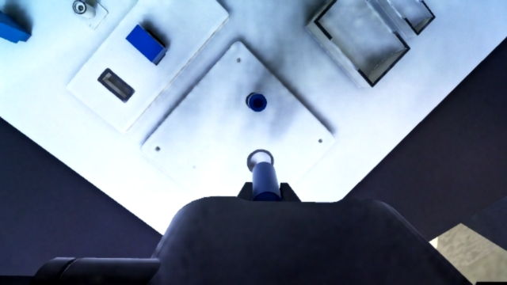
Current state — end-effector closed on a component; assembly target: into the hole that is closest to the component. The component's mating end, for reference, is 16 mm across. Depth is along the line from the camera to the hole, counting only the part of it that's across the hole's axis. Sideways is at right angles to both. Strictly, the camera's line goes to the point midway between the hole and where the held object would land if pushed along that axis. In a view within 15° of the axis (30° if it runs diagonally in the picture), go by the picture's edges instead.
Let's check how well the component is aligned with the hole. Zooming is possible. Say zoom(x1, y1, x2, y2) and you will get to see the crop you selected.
zoom(220, 130, 320, 230)
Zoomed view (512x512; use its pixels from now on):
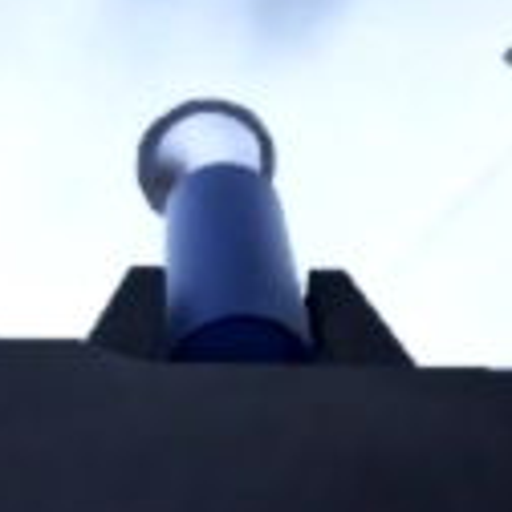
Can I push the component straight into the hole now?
No. Tilt the component's tail end 7° right, pivoting on its leading end. Move the component 1.0 mm right and 3.5 mm to the far side. Then push it straight in.
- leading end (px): (224, 217)
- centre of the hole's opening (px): (207, 165)
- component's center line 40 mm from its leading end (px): (235, 347)
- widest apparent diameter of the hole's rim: 110 px
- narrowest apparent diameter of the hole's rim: 103 px
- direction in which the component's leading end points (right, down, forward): [0.00, -0.25, 0.97]
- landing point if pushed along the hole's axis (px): (193, 149)
